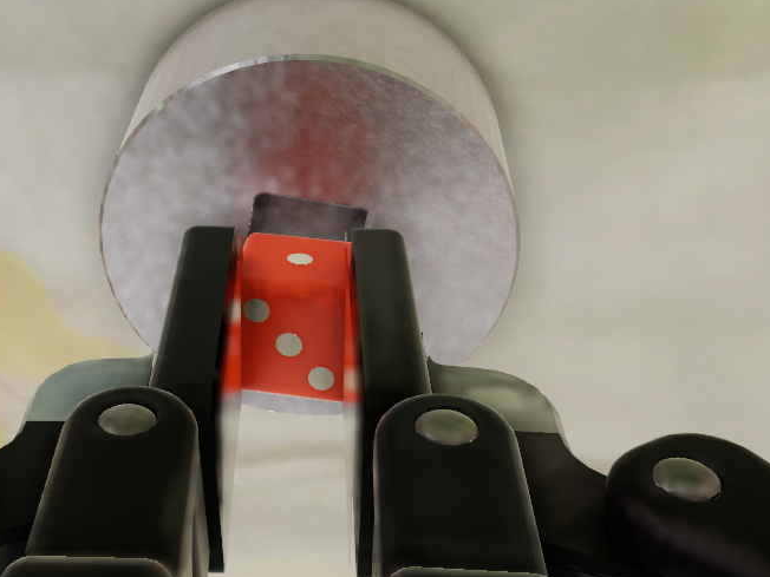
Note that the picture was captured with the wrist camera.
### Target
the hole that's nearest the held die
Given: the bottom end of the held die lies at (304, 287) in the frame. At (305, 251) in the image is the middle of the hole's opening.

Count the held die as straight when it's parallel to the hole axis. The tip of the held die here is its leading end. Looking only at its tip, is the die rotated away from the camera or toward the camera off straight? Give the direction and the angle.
Away from the camera, 6°

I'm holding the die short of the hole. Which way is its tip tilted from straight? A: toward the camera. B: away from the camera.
B

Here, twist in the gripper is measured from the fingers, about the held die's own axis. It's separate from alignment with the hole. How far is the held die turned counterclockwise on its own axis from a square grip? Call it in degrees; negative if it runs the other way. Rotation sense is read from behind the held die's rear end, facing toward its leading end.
-2

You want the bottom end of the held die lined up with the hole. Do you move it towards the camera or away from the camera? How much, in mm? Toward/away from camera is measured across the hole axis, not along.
0.1 mm towards

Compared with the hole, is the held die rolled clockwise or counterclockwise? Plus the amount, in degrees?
7° counterclockwise

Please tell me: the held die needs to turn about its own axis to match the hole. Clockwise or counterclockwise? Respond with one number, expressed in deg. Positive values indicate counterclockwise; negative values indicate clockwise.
-7

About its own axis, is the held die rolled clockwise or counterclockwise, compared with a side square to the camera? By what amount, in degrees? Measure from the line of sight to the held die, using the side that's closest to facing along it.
10° counterclockwise

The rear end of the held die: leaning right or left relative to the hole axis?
left

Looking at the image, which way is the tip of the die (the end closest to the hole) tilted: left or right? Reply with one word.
right

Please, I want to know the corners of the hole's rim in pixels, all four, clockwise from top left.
(254, 190), (375, 209), (353, 309), (238, 290)

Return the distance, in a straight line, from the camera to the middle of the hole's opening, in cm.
16.6 cm

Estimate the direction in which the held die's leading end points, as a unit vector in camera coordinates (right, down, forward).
[0.18, -0.34, 0.92]

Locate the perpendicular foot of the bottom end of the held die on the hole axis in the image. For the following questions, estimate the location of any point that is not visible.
(301, 286)

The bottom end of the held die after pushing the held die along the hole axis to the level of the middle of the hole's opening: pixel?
(307, 252)
